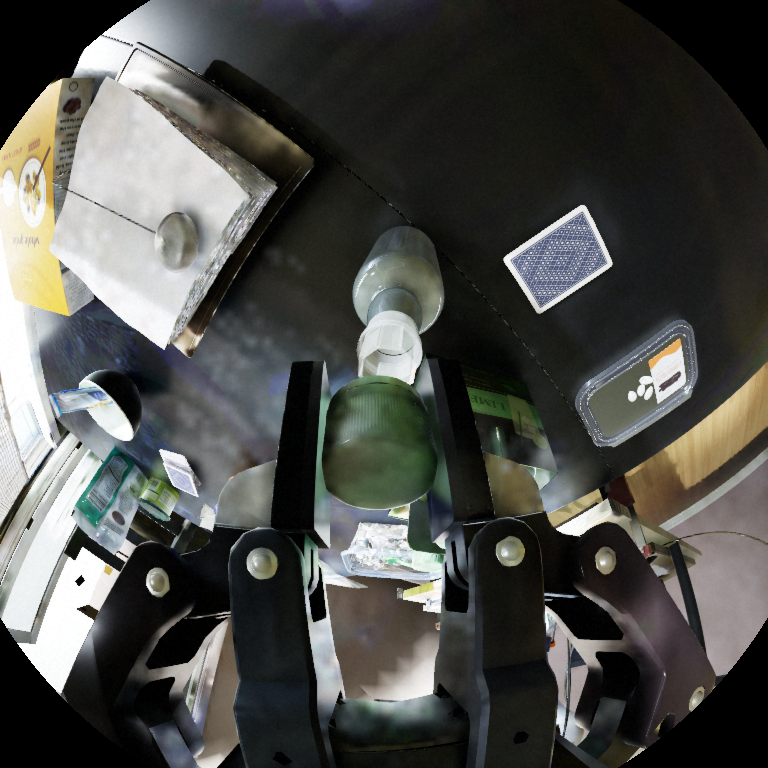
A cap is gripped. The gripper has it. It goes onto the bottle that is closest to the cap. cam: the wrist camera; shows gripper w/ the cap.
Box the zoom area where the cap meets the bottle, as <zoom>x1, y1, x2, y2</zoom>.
<zoom>240, 240, 550, 550</zoom>
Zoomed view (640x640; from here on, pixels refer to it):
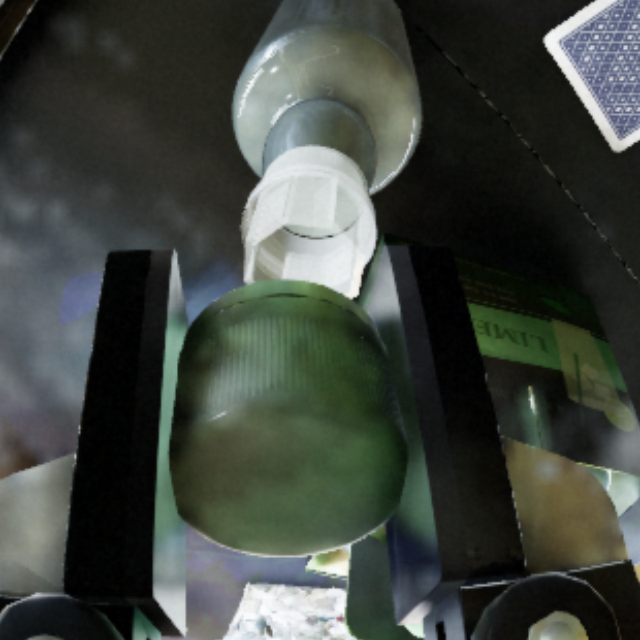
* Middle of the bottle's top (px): [303, 268]
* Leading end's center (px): [282, 365]
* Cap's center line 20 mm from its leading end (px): [288, 492]
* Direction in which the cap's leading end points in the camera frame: [-0.05, -0.55, 0.84]
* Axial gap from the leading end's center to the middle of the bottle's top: 29.4 mm
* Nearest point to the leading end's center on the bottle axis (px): [282, 401]
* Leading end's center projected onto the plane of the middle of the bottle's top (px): [303, 235]
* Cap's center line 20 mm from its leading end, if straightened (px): [260, 502]
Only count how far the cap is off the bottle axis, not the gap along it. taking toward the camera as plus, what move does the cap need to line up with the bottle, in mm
-6.4 mm
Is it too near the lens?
Yes
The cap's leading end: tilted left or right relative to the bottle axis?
Left
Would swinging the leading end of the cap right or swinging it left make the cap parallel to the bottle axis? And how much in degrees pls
Right, 8 degrees
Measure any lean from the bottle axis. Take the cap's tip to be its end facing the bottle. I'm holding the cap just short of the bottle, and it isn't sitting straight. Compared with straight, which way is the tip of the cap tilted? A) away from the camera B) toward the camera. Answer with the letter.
A
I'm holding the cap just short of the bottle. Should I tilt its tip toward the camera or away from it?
Toward the camera.
